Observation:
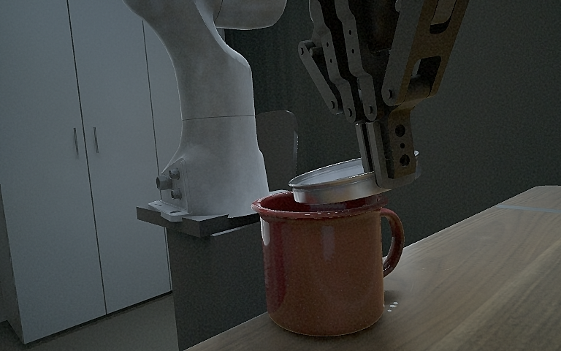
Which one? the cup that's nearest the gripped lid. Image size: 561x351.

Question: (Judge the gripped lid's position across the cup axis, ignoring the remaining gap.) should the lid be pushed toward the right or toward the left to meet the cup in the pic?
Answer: toward the left

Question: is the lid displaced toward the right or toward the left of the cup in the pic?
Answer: toward the right

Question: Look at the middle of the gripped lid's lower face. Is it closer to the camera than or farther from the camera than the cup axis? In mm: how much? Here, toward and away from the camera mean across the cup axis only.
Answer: Can't tell exactly from this view: somewhere between 14.0 mm closer and 2.0 mm farther. A closer look or another angle would help.

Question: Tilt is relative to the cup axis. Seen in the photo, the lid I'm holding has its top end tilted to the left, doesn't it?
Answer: Yes

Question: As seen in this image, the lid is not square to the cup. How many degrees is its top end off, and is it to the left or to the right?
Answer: 10.1 degrees, to the left
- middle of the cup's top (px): (318, 198)
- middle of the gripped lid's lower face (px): (356, 186)
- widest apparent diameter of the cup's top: 137 px
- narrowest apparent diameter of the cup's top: 24 px
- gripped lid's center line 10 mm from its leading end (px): (352, 171)
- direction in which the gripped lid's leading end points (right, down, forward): [0.24, 0.96, 0.10]
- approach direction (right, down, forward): [0.07, 0.99, 0.11]
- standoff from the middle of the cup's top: 8.0 mm
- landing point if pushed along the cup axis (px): (356, 197)
